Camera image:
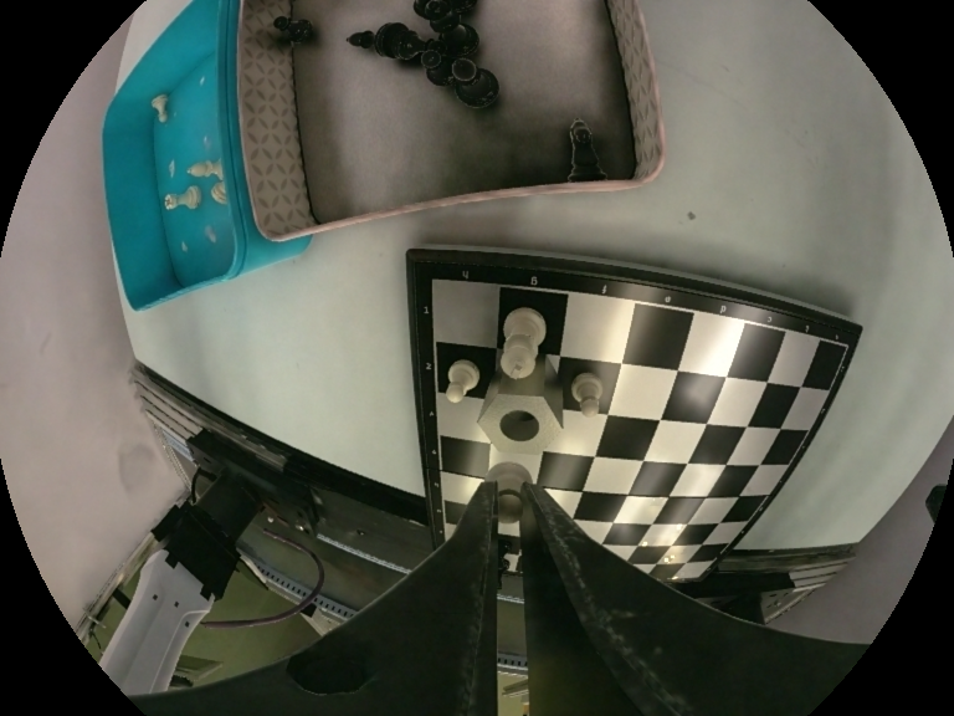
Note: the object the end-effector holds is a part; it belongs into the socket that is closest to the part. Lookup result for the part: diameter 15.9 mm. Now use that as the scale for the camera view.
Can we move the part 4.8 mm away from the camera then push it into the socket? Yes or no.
No. Swing the part's rear end 4 degrees left and 28 degrees away from the camera, pivoting on its leading end. Then make that move, and slide it straight in.

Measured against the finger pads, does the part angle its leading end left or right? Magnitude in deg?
3 degrees right
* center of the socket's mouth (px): (519, 426)
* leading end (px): (508, 483)
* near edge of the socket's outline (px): (522, 410)
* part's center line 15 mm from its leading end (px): (508, 501)
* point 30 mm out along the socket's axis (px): (510, 478)
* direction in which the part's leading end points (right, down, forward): [0.09, 0.00, 1.00]
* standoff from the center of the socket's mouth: 36.6 mm
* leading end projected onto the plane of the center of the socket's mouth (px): (519, 417)
